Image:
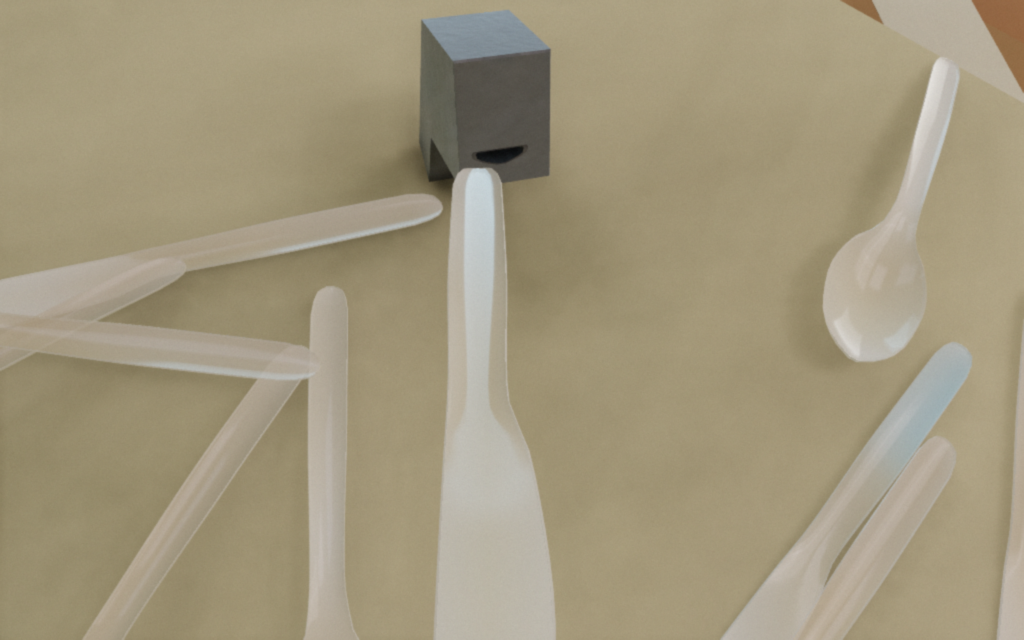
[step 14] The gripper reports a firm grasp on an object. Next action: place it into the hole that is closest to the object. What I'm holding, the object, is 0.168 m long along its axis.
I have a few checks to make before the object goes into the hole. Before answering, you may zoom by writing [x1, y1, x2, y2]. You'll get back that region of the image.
[370, 10, 640, 280]
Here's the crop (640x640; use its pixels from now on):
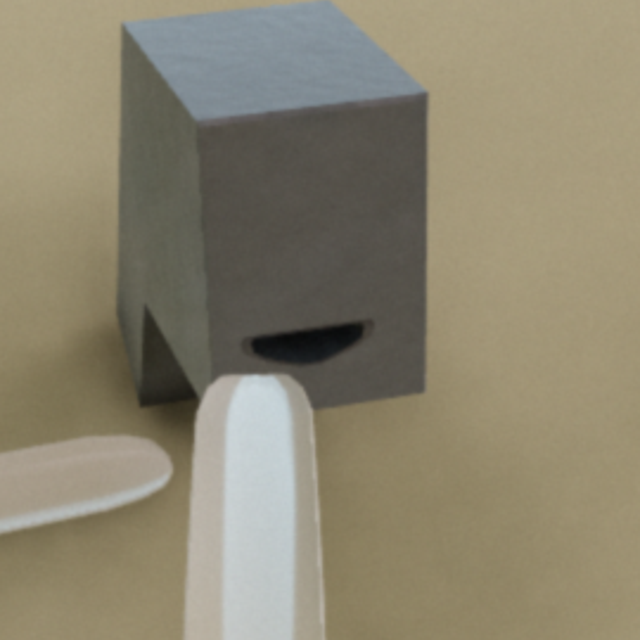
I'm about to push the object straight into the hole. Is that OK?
No. Tilt the object's back end 14.8 deg right, pivoting on its leading end. Move the object 9.0 mm right and 2.4 mm down in the image. Then push it straight in.
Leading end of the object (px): [254, 376]
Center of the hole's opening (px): [308, 346]
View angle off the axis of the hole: 29.4 deg
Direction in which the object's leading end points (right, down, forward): [-0.04, -0.60, 0.80]
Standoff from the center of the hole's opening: 10.3 mm
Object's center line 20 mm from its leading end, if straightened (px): [308, 462]
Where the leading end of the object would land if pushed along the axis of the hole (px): [229, 336]
